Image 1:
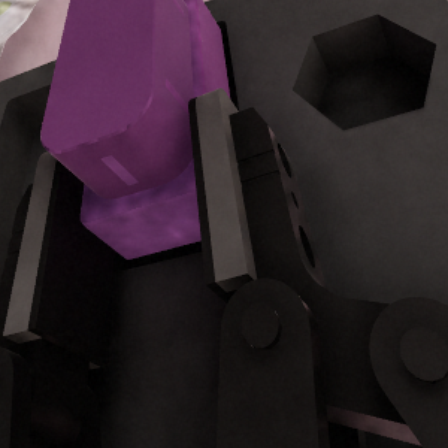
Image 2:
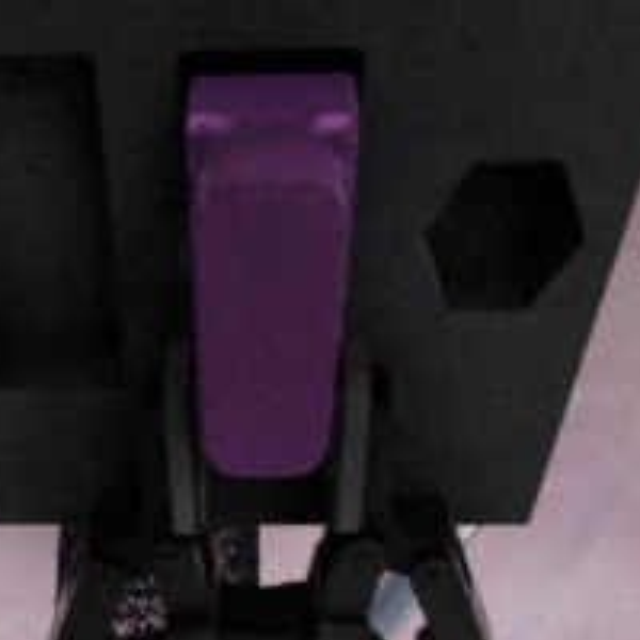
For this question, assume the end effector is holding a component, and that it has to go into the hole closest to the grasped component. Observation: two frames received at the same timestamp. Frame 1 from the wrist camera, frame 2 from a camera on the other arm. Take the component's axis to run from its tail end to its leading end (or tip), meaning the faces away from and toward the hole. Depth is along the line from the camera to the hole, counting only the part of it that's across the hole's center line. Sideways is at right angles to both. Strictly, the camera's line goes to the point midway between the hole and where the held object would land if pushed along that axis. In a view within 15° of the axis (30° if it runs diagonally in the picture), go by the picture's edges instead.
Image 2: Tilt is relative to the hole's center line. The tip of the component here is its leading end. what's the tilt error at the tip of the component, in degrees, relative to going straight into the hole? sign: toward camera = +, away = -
-2°
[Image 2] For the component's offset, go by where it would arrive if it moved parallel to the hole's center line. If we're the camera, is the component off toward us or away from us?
away from us
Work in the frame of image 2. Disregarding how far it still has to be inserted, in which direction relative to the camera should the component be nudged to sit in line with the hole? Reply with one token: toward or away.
toward
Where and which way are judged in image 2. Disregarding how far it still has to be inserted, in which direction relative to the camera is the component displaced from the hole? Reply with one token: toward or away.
away
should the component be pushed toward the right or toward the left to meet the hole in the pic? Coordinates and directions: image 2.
toward the left
